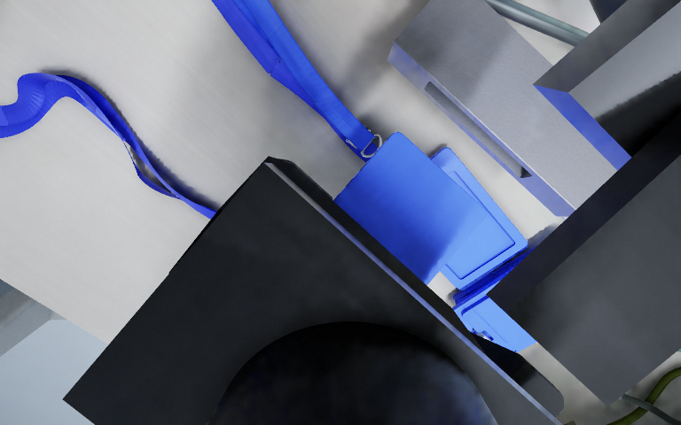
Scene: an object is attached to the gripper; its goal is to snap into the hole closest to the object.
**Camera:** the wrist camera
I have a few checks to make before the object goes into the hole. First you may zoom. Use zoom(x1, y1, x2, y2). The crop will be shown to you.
zoom(340, 0, 640, 300)
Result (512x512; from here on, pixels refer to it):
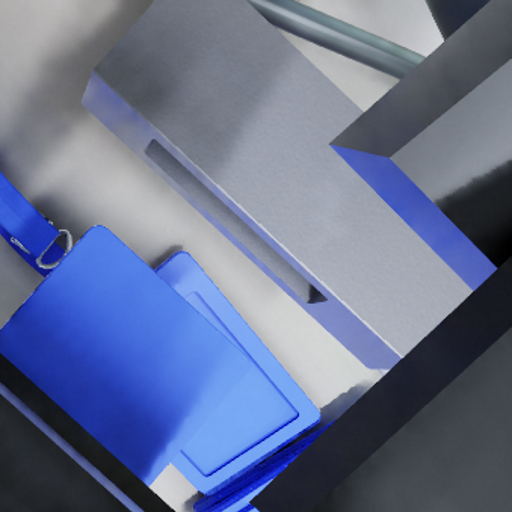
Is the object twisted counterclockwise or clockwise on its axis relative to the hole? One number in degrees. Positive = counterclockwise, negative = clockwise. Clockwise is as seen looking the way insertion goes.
-1
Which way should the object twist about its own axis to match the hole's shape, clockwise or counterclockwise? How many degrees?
1° counterclockwise
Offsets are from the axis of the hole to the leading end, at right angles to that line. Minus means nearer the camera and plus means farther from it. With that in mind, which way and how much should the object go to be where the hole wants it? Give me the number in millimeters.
-1.6 mm
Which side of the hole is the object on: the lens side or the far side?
the far side
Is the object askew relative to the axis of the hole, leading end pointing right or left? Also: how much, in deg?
0°
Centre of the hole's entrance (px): (233, 224)
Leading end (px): (175, 292)
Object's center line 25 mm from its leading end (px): (124, 350)
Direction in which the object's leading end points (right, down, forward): [0.66, -0.75, 0.02]
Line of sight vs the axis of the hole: 62°
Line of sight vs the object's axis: 70°
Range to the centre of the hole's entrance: 18.1 cm
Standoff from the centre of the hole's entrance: 28.4 mm
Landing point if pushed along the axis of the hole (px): (233, 227)
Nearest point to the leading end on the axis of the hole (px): (175, 290)
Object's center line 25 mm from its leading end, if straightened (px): (124, 350)
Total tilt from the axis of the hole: 0°
